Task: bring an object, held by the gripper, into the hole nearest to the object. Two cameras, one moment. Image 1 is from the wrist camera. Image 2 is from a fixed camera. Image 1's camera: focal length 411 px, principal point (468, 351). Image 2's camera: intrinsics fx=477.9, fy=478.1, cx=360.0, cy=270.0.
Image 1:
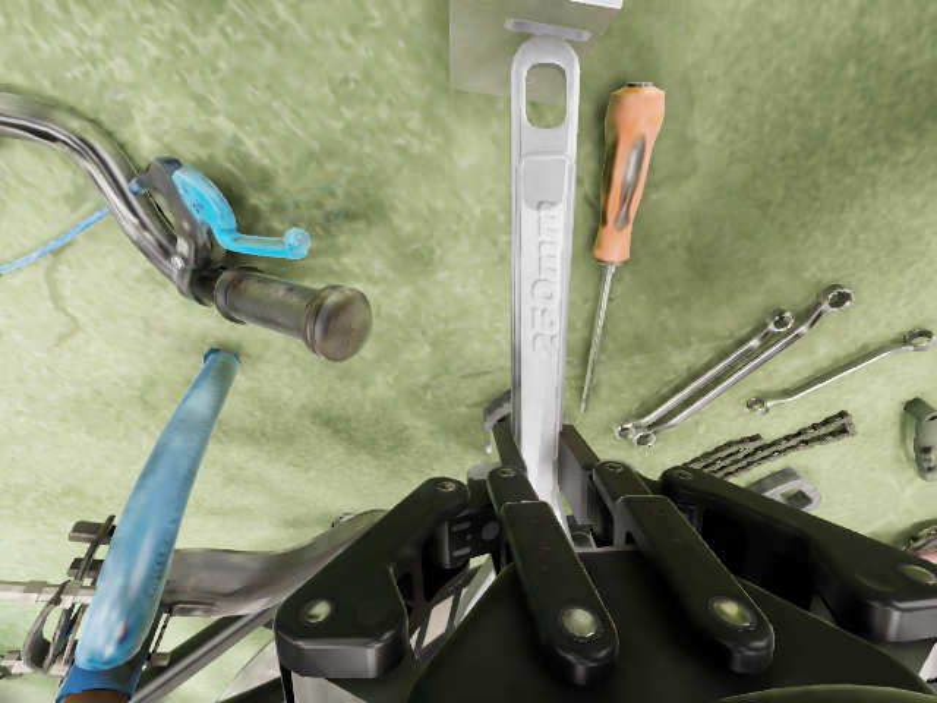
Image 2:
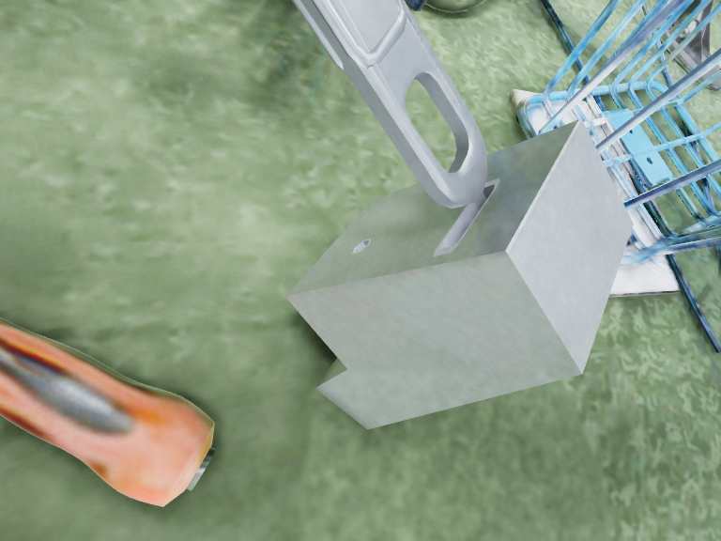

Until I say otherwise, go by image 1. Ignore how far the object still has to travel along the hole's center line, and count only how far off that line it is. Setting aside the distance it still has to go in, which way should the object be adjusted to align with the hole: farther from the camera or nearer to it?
Farther
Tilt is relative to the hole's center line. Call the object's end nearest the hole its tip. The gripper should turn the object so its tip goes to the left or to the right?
So the tip goes to the right.
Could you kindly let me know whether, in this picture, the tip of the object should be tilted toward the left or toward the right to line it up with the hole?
The tip should be tilted toward the right.
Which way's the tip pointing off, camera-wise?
Away from the camera.
